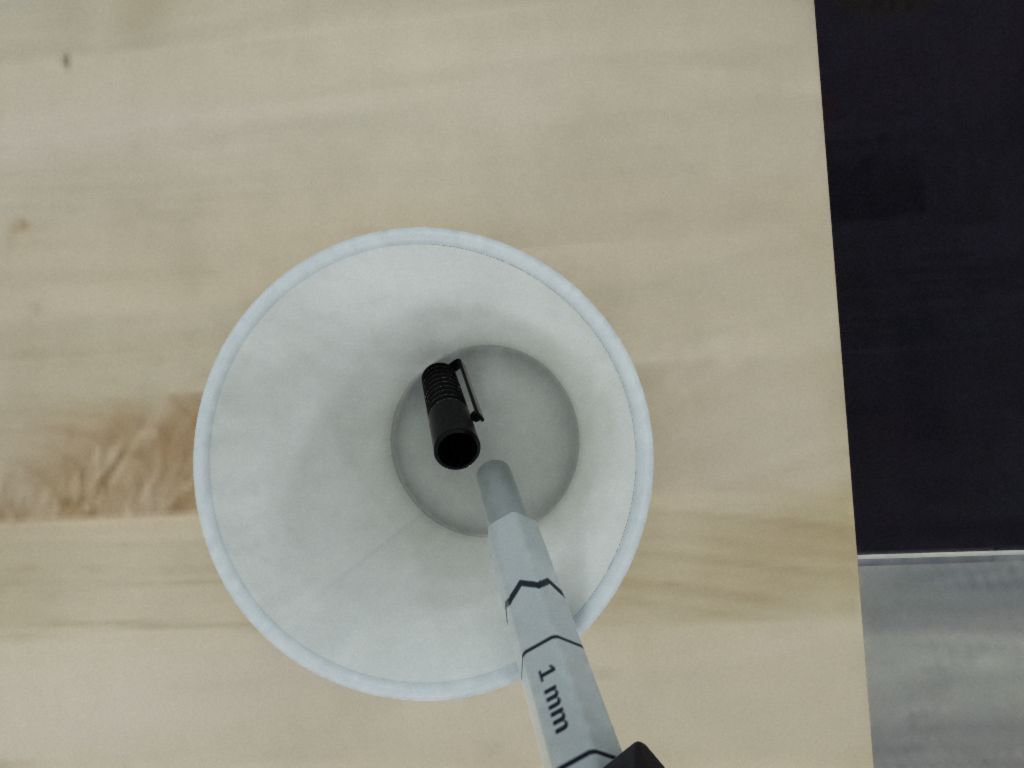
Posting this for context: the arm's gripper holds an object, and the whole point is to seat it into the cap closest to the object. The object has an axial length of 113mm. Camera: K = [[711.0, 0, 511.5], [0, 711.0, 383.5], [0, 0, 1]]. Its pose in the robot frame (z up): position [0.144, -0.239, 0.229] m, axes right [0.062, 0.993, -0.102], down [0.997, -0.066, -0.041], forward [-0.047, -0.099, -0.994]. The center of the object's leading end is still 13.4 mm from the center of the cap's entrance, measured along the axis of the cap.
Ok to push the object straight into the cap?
No. Swing the object's rear end 4.3° farther from the camera, pivoting on its leading end. Shift the object 7.0 mm left and 2.1 mm closer to the camera. Then guide it straight in.
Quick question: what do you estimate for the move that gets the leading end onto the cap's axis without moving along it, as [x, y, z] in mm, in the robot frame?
[-0.2, -6.9, 2.2]
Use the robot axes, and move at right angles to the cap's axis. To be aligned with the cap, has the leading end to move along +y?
No
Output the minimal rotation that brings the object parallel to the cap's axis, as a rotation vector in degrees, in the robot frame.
[-1, 4, 0]
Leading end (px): x=494, y=475
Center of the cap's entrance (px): x=457, y=450
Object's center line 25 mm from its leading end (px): x=511, y=531
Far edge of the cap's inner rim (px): x=462, y=466
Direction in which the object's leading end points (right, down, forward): [-0.17, -0.35, 0.92]
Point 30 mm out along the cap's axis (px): x=474, y=517
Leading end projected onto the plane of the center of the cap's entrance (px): x=485, y=448
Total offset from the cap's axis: 7.3 mm
